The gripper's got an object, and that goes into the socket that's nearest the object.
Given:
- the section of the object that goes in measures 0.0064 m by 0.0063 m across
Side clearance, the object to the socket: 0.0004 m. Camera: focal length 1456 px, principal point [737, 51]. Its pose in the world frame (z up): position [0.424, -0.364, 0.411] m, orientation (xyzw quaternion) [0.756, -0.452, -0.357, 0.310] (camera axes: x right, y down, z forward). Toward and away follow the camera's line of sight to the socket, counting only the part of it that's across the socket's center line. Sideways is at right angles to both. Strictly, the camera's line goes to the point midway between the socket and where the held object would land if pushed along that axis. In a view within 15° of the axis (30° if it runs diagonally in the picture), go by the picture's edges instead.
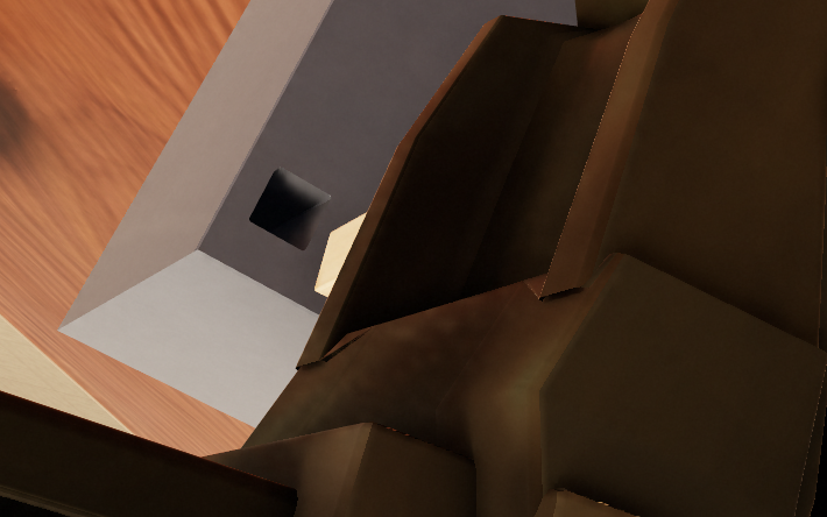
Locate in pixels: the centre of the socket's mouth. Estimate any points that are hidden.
[291, 208]
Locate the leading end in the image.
[351, 273]
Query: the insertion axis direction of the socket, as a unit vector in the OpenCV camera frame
[-0.62, 0.30, 0.72]
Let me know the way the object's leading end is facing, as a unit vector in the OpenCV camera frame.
[-0.64, 0.32, 0.70]
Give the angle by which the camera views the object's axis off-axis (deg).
28.6
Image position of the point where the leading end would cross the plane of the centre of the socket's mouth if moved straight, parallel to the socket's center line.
[240, 322]
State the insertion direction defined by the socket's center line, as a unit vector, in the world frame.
[-0.94, 0.34, 0.00]
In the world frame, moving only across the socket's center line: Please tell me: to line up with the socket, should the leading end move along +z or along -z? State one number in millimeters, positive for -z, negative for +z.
13.5
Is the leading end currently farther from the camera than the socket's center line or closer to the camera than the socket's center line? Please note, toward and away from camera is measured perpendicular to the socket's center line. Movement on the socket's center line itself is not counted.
Closer
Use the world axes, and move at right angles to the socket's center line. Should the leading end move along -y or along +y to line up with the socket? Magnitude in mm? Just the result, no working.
0.6 mm +y
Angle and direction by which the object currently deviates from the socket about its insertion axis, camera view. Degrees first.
9.1° counterclockwise
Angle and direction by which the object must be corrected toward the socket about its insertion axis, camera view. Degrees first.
9.1° clockwise
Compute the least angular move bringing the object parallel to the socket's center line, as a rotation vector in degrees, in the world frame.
[-1, -2, 0]
